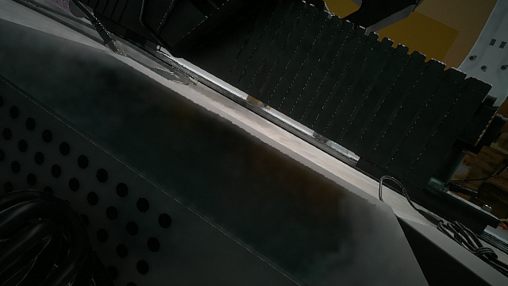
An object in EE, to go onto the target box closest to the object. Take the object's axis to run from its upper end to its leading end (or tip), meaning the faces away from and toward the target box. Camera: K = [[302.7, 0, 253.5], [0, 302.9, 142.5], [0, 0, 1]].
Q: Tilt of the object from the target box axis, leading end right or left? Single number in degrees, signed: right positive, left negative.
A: -1

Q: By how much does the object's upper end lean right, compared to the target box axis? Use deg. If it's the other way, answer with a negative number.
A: 1

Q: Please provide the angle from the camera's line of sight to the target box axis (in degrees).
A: 78°

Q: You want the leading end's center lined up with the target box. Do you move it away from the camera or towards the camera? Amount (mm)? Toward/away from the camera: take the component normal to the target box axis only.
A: Towards, 12.9 mm

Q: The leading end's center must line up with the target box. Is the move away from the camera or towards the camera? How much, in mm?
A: Towards, 12.9 mm

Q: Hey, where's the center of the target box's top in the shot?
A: (193, 120)

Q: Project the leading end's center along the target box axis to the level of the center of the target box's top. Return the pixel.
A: (199, 115)

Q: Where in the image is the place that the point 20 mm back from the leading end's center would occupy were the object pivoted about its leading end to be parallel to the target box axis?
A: (243, 22)

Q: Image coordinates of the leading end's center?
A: (219, 73)

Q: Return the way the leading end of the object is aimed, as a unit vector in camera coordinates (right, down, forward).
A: [-0.46, 0.87, 0.20]

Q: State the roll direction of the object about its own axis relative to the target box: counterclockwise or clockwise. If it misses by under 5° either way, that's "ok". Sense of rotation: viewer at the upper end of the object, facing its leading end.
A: ok

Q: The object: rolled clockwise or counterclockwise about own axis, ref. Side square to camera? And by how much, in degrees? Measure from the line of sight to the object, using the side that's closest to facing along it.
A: Clockwise, 25°

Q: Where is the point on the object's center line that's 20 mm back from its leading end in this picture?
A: (243, 23)

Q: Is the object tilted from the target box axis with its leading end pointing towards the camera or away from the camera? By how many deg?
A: Away, 1°
